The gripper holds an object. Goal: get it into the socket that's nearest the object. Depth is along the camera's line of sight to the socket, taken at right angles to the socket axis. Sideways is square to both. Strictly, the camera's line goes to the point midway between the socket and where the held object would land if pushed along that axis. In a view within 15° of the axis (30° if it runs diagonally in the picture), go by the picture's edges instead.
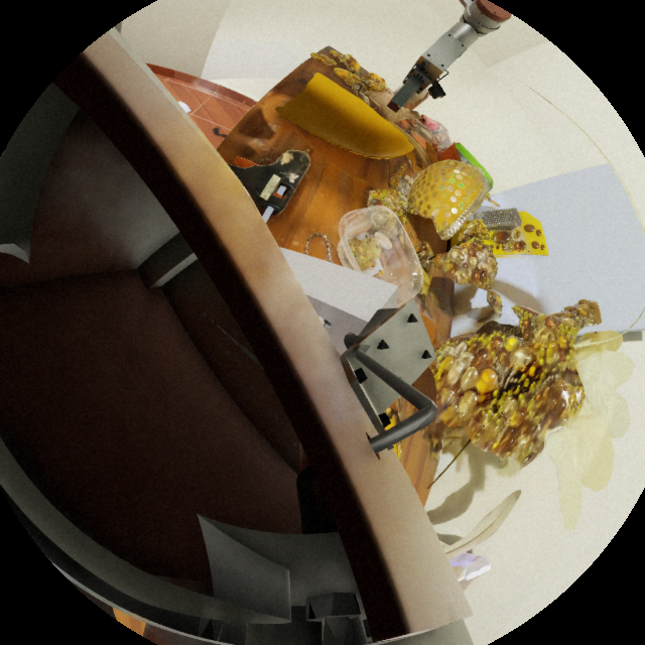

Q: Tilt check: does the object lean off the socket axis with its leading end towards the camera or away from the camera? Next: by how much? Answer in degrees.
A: Hard to tell from this view: probably between 21 degrees towards and 7 degrees away. I'd look again from closer, or from another side.
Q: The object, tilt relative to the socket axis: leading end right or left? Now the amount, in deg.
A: Can't tell exactly from this view: probably between 13 degrees left and 15 degrees right. I'd look again from closer, or from another side.
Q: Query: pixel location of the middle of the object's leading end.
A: (321, 319)
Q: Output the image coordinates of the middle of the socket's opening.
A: (327, 324)
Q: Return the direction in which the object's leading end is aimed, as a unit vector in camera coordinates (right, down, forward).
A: [0.71, -0.53, 0.46]
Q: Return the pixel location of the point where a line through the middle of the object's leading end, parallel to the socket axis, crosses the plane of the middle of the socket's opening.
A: (322, 318)
